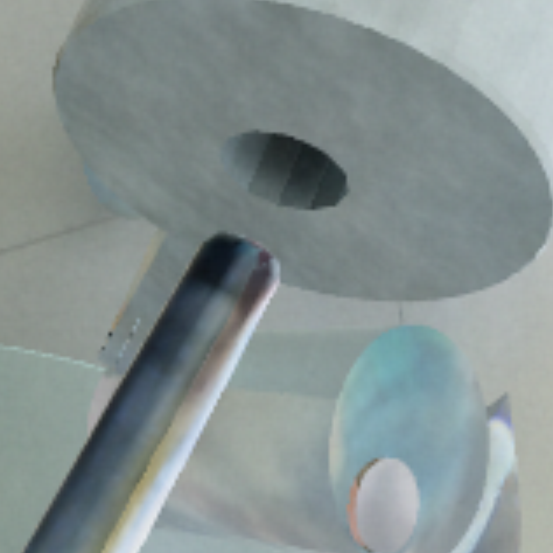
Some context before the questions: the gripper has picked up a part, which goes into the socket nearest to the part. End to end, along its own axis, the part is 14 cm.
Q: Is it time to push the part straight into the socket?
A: No. Tilt the part's back end 6 degrees right and 16 degrees closer to the camera, pivoting on its leading end. Move the part 5.2 mm farther from the camera. Then guide it straight in.
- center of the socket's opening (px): x=282, y=172
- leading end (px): x=250, y=242
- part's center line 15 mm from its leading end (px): x=160, y=404
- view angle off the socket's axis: 60 degrees
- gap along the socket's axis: 9.9 mm
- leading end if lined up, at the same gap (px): x=241, y=268
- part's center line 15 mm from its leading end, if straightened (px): x=180, y=405
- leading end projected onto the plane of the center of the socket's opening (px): x=293, y=141
